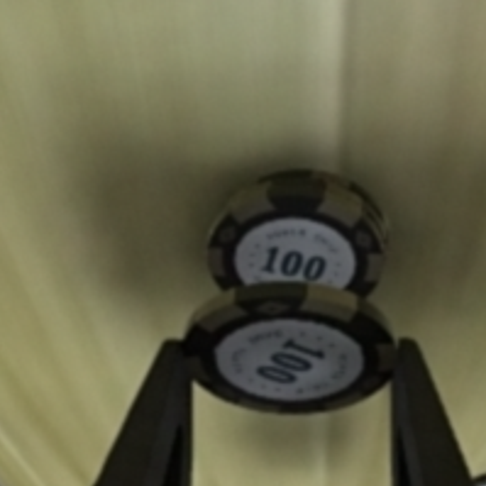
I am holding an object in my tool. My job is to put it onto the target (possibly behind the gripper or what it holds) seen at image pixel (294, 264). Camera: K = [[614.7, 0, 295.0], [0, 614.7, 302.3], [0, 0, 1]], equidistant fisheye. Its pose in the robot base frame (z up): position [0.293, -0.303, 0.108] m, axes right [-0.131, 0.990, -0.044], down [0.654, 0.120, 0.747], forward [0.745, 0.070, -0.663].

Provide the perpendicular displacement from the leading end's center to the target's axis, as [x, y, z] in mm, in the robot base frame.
[6.2, 0.4, 0.0]

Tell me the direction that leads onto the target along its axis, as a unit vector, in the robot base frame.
[0.00, 0.00, -1.00]

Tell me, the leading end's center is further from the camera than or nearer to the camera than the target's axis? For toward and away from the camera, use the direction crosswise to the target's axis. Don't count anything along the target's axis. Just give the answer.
nearer

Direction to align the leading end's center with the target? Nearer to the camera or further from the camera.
further

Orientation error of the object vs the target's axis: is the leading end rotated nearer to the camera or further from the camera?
nearer

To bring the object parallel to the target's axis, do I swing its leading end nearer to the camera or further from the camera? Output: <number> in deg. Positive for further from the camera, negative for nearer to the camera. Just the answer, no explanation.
3

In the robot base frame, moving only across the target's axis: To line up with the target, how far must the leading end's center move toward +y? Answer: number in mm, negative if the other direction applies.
0

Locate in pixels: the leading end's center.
(289,349)

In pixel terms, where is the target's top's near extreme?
(299,194)

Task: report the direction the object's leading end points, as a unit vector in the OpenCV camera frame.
[0.02, -0.79, 0.62]

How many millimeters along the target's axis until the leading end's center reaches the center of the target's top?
29 mm

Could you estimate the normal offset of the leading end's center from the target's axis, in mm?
6 mm
